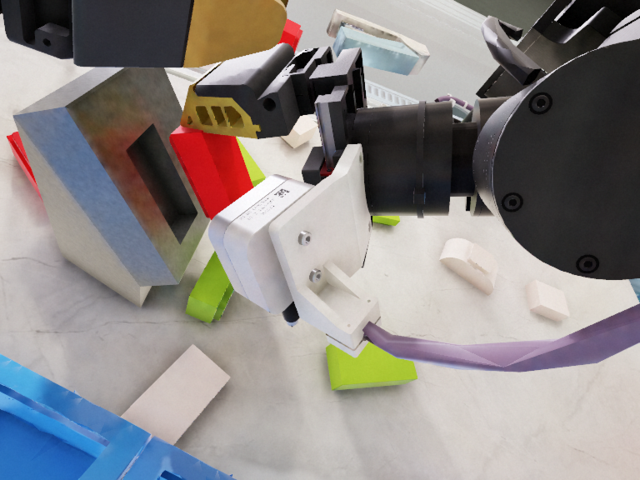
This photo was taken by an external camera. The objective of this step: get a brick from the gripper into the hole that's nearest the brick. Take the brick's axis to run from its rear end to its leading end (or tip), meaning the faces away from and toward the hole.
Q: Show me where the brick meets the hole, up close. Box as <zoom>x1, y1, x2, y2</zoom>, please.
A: <zoom>80, 60, 310, 290</zoom>
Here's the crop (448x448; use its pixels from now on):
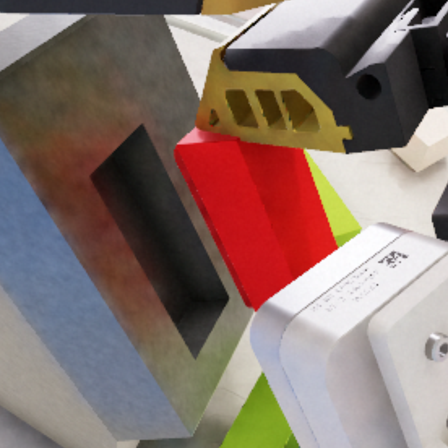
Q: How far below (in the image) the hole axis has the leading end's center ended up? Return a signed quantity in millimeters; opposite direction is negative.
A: -7
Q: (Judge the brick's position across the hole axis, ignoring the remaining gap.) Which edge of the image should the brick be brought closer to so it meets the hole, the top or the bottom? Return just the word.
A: bottom
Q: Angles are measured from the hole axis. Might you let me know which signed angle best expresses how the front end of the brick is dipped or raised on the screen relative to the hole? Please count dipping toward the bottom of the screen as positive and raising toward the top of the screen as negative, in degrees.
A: -4°
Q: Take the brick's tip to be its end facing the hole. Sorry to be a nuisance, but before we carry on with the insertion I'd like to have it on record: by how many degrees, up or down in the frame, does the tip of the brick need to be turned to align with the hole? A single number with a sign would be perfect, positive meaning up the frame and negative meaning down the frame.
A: -4°
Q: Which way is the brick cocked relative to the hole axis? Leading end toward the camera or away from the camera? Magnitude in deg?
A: Away, 6 deg
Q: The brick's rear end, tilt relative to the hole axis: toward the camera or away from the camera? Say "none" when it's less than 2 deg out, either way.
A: Toward
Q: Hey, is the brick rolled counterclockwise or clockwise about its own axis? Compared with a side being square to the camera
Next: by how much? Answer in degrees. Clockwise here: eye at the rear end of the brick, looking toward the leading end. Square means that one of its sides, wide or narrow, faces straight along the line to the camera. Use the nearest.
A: Counterclockwise, 30 deg
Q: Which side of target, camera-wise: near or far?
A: Far.
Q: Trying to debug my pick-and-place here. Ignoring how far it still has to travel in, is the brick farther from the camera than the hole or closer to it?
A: Farther
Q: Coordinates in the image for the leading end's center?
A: (231, 215)
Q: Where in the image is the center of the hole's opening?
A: (169, 246)
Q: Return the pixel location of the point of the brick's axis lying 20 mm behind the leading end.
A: (286, 212)
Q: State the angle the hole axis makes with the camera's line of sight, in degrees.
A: 58 deg
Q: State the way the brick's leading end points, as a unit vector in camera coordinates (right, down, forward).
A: [-0.96, -0.01, 0.28]
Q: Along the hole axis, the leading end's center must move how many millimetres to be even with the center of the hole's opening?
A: 12 mm
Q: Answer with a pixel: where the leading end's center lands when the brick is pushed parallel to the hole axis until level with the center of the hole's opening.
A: (197, 219)
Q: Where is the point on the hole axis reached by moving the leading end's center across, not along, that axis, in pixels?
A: (206, 242)
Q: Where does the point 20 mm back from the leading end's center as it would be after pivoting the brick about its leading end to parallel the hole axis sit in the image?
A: (289, 208)
